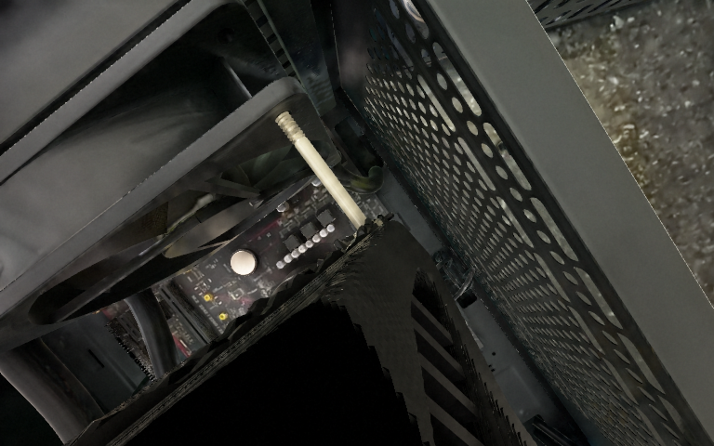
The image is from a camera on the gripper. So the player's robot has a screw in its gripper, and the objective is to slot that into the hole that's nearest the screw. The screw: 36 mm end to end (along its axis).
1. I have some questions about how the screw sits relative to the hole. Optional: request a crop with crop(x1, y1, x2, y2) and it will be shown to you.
crop(240, 80, 420, 260)
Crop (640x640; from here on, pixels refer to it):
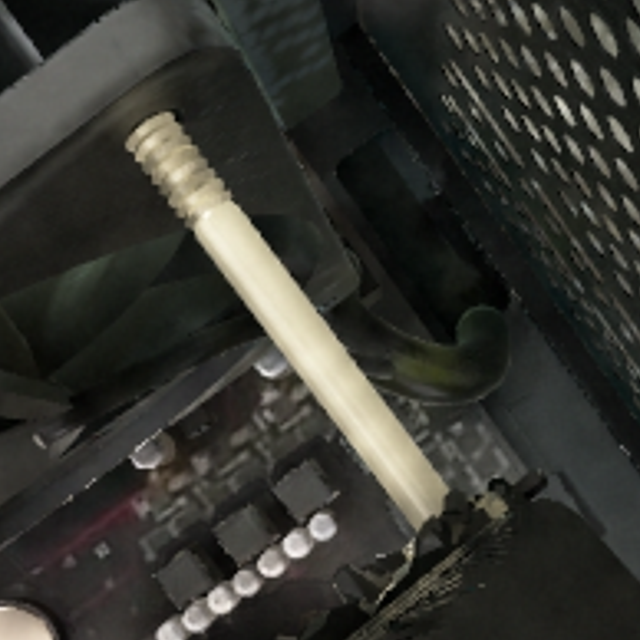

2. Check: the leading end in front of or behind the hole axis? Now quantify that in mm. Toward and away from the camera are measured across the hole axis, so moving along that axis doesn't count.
in front, 3 mm

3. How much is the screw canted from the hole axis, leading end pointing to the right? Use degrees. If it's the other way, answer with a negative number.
-1

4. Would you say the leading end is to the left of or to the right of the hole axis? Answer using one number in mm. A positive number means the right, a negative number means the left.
0

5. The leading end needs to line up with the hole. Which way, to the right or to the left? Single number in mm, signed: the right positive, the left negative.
0

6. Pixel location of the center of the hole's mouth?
[155, 131]

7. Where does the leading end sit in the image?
[145, 125]

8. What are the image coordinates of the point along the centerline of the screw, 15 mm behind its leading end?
[298, 329]

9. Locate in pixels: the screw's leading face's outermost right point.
[168, 107]

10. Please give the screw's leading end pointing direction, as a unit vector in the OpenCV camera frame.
[-0.60, -0.80, -0.10]

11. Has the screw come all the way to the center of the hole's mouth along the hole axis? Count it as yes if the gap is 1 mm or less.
yes

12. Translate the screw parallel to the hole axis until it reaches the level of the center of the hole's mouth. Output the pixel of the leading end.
[141, 119]

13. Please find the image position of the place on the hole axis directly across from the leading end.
[159, 136]
